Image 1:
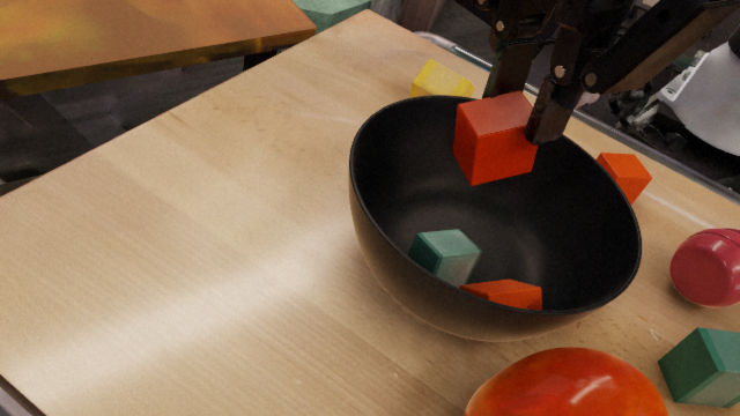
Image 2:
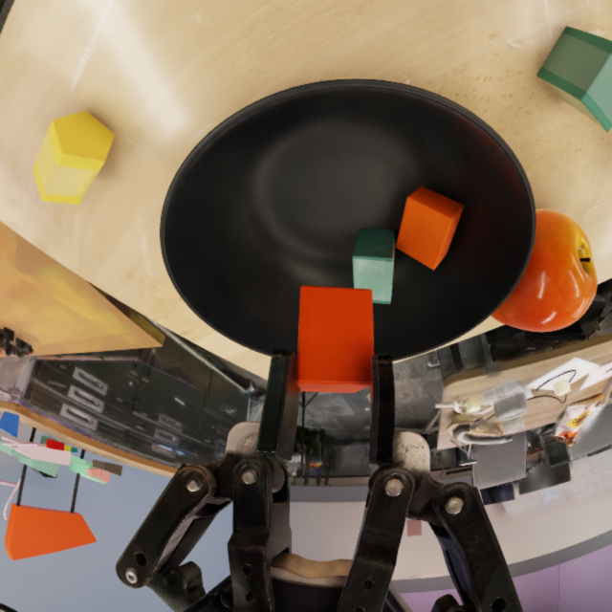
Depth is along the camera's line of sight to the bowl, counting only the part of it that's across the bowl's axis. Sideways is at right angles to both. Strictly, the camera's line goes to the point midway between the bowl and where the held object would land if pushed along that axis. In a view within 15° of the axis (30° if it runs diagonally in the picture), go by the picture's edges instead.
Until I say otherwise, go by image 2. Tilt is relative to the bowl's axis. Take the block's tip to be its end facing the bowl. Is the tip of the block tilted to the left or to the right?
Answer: The tip is tilted to the right.
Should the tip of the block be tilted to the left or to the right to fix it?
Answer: The tip should be tilted to the left.
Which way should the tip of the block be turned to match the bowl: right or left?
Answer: Left
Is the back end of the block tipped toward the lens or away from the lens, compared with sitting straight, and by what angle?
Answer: Away from the lens, 16°
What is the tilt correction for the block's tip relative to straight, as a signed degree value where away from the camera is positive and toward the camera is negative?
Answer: +16°
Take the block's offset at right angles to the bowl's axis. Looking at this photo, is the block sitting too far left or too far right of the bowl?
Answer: It's sitting too far left.
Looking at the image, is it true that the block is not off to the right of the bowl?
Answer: Yes
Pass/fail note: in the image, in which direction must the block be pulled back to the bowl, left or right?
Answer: Right
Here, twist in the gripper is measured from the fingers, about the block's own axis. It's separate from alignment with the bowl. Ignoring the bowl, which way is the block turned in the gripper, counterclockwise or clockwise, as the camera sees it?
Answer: It's turned clockwise in the gripper.
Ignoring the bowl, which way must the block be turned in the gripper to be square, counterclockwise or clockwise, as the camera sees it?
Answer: It must be turned counterclockwise in the gripper.
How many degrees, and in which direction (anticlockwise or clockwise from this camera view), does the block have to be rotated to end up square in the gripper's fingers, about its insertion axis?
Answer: 12°, anticlockwise
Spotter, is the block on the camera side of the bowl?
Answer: No
